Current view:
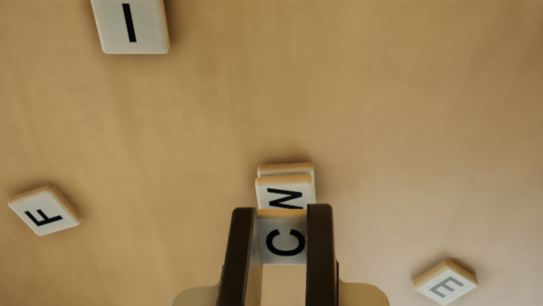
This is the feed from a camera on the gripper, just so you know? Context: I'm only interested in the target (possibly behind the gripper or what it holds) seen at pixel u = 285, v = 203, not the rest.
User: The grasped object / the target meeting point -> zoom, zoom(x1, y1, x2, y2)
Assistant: zoom(200, 110, 380, 290)
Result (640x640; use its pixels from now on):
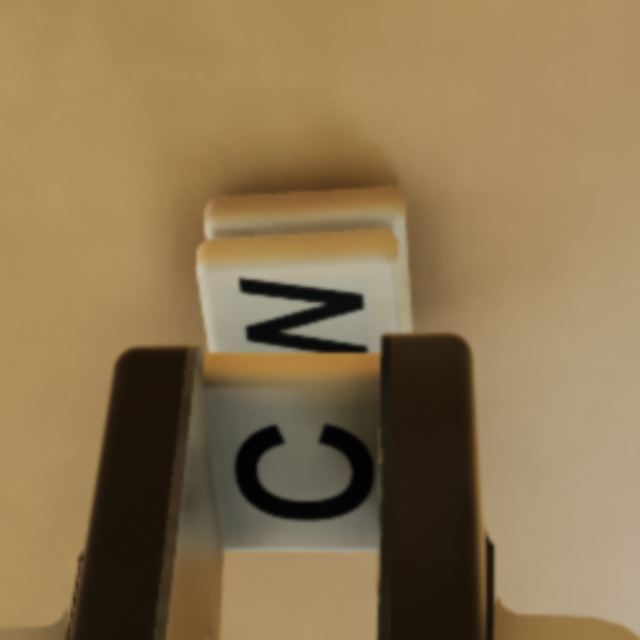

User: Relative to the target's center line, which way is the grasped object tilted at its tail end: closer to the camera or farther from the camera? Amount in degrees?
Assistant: closer, 11 degrees

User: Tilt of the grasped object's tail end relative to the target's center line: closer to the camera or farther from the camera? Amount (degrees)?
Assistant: closer, 11 degrees

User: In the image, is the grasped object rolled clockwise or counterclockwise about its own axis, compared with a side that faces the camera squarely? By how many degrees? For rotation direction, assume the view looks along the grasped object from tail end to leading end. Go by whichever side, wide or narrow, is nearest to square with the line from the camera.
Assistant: counterclockwise, 5 degrees

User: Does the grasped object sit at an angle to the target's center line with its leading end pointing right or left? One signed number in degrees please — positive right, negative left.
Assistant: 2

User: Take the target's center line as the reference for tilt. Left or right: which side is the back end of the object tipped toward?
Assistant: Left

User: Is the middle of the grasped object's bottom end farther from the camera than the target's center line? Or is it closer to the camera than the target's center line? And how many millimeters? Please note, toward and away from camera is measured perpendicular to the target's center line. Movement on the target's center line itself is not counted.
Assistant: closer, 5 mm

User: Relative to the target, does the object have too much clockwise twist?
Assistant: Yes.

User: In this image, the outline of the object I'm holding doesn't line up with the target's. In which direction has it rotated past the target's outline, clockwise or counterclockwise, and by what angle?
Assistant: Clockwise, 2°.
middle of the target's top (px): [304, 333]
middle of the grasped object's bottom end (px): [305, 438]
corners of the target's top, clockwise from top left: [193, 264], [399, 253], [408, 398], [215, 407]
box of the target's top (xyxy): [193, 253, 408, 407]
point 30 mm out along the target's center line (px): [301, 590]
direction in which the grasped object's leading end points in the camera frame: [0.07, -0.47, 0.88]
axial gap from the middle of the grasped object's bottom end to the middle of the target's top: 18 mm
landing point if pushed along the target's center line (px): [307, 297]
